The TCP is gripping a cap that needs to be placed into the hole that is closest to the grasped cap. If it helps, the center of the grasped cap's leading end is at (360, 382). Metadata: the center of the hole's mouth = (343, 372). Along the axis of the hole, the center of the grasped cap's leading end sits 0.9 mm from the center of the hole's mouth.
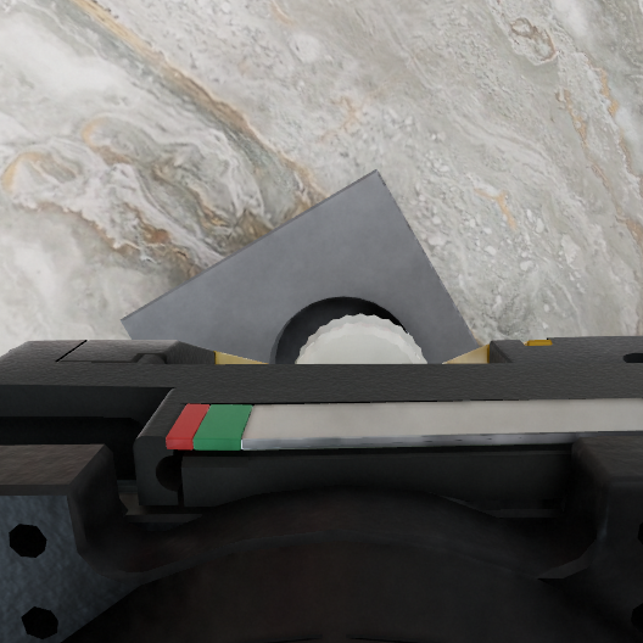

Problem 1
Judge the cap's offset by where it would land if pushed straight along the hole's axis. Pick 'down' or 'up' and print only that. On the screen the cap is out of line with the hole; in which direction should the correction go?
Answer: up

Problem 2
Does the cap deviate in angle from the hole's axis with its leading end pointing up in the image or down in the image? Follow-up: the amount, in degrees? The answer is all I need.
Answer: 1° down
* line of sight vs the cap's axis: 9°
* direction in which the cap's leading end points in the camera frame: [0.03, -0.02, 1.00]
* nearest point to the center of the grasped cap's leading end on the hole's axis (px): (343, 372)
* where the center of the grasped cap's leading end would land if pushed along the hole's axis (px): (360, 381)
